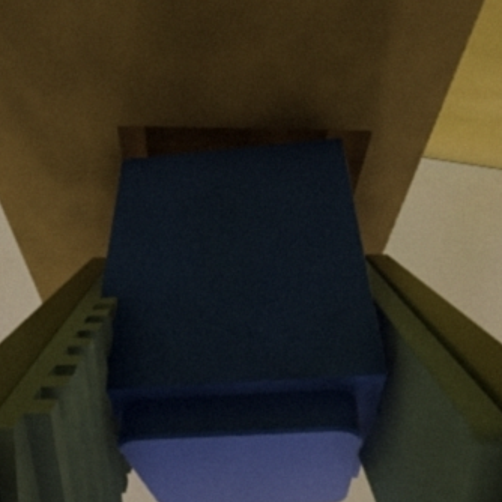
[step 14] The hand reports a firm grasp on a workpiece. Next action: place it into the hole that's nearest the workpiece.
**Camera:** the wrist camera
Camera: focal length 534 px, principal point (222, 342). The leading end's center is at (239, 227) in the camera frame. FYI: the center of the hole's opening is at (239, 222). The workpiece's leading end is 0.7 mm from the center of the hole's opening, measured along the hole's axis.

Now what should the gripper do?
Turn the workpiece 8 degrees clockwise, as seen from its tail end. Then slide it straight in.
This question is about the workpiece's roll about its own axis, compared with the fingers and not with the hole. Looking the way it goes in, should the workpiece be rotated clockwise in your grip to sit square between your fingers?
Yes
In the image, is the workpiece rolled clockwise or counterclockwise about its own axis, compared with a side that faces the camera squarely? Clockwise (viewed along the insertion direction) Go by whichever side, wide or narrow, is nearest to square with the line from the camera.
counterclockwise
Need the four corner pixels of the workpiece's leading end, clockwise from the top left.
(121, 158), (342, 136), (330, 281), (165, 293)
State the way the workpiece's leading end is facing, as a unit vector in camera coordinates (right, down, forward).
[0.00, -0.84, 0.55]
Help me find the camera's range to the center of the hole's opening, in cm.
9.2 cm
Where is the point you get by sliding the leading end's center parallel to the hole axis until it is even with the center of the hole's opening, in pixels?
(239, 225)
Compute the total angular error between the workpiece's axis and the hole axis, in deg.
0 degrees
